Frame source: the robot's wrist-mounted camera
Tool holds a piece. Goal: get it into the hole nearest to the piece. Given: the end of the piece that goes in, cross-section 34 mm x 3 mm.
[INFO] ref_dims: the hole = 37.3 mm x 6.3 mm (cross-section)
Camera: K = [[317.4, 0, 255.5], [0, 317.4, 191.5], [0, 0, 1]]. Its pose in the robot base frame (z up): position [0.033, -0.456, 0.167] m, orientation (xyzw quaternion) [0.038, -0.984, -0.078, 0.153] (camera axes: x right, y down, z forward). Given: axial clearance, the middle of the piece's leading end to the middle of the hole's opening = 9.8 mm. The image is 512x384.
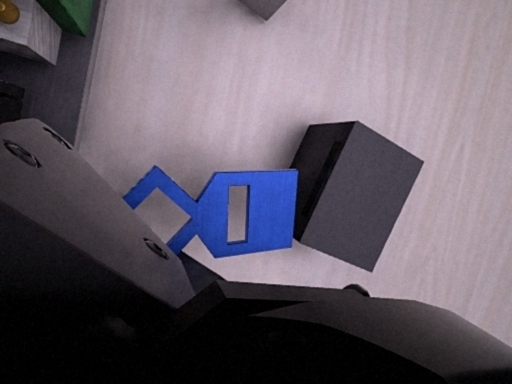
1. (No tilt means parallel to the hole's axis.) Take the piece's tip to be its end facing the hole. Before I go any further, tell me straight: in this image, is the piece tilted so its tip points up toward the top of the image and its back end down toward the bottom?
Yes
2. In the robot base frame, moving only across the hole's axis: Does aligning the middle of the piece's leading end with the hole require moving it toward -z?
Yes
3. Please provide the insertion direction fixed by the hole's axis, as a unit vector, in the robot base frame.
[-0.94, 0.34, 0.00]
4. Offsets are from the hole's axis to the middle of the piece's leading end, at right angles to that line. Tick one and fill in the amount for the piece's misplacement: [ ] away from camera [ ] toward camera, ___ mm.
Toward camera, 8.1 mm
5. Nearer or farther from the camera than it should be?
nearer
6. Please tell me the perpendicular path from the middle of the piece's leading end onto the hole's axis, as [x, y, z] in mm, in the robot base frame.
[-6.0, -16.5, -7.3]
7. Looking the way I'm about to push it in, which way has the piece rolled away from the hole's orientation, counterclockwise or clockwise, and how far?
Clockwise, 2.4°.
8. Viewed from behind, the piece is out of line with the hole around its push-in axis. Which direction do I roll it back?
Counterclockwise
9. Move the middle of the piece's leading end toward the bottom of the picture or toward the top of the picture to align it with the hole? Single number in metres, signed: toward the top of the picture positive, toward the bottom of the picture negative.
0.0172
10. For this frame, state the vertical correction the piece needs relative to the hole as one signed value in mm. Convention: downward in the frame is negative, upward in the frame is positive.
+17.2 mm
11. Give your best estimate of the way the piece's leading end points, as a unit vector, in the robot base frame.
[-0.99, -0.08, -0.13]
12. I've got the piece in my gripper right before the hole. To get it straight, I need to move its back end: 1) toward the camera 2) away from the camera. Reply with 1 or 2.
2
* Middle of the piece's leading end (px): (293, 209)
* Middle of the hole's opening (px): (320, 178)
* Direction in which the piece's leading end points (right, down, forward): [0.91, -0.05, 0.41]
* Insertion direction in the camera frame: [0.86, 0.39, 0.34]
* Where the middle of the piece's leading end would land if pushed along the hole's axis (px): (311, 217)
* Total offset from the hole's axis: 0.0190 m
